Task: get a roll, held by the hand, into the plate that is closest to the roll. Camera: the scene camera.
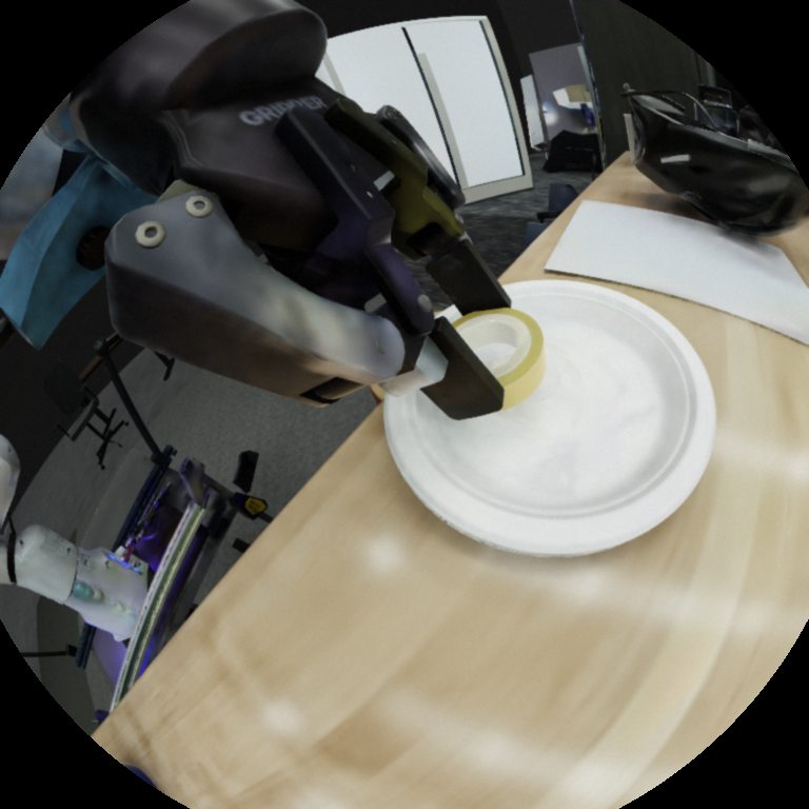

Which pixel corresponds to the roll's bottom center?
(491, 366)
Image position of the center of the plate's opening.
(553, 368)
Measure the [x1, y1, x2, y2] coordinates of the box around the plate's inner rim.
[407, 289, 694, 518]
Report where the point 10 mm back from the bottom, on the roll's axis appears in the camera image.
(485, 349)
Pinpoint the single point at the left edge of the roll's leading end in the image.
(439, 374)
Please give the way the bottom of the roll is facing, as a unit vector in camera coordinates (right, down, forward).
[0.43, 0.58, 0.70]
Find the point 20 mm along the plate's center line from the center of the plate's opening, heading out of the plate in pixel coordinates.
(554, 332)
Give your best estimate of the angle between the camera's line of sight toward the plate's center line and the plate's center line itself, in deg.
45.2
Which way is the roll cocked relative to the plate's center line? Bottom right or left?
Right
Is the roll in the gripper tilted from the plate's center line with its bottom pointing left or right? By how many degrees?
7.0° right
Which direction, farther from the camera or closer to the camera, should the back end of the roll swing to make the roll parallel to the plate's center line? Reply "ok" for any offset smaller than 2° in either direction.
Farther
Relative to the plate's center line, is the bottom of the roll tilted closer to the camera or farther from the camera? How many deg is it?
3.0° farther
